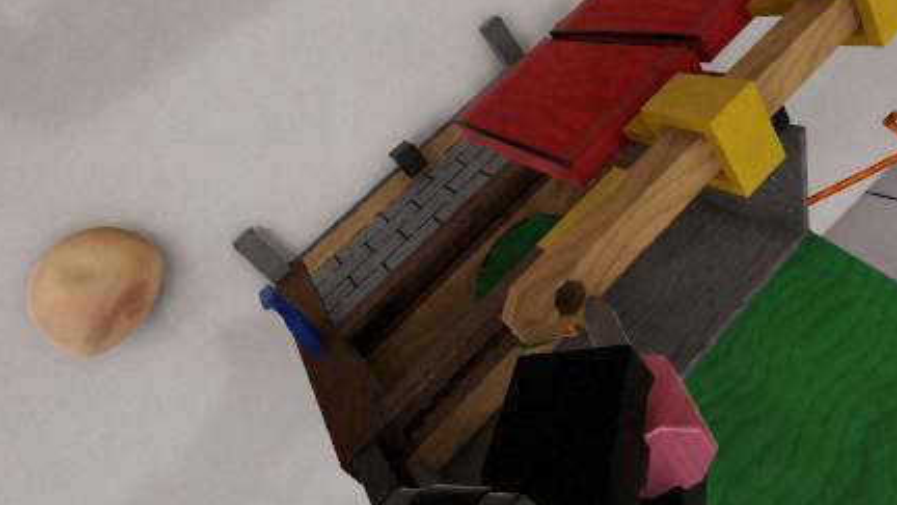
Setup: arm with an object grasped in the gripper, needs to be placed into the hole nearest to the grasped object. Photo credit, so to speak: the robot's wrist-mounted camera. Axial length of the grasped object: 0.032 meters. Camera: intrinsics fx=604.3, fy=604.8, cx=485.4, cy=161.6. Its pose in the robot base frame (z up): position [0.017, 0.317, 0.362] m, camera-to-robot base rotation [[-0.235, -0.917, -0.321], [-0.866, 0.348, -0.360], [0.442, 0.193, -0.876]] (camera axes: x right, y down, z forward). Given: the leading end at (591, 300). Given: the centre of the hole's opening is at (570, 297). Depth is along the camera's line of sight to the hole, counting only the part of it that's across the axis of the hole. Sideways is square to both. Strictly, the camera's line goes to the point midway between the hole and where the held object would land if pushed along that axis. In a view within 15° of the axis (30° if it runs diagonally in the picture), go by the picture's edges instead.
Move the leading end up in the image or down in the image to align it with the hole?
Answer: down

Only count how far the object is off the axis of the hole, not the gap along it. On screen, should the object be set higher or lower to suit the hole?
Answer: lower

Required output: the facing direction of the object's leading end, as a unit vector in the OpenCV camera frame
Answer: [-0.13, -0.43, 0.89]

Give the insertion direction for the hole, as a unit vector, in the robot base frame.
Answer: [0.00, 0.00, -1.00]

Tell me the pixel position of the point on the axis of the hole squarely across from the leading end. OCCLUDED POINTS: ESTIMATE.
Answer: (584, 307)

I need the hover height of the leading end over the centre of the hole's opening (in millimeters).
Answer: 4.2 mm

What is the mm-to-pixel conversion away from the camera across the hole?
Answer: 4.4

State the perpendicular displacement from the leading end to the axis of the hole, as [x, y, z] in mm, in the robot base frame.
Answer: [-0.6, 1.6, 0.0]

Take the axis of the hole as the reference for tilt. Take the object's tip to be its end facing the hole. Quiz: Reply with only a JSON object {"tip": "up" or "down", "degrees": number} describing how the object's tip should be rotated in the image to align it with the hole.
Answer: {"tip": "down", "degrees": 22}

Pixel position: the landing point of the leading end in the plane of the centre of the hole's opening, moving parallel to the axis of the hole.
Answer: (577, 290)

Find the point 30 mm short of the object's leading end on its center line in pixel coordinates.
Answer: (660, 452)

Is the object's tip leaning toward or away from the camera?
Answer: It's leaning away from the camera.

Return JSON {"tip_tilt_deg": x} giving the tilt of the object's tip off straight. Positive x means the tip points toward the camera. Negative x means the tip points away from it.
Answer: {"tip_tilt_deg": -6}

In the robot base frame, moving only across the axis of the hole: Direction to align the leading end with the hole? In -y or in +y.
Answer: +y

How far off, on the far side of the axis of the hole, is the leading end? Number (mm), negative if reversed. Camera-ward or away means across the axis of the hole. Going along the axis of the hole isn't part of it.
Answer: +0.4

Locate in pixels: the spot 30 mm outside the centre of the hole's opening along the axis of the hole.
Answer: (699, 386)

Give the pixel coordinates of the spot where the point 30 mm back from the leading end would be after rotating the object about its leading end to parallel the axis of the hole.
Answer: (733, 393)

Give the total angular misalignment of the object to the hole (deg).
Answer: 23 degrees

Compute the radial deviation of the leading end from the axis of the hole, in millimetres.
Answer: 1.7 mm
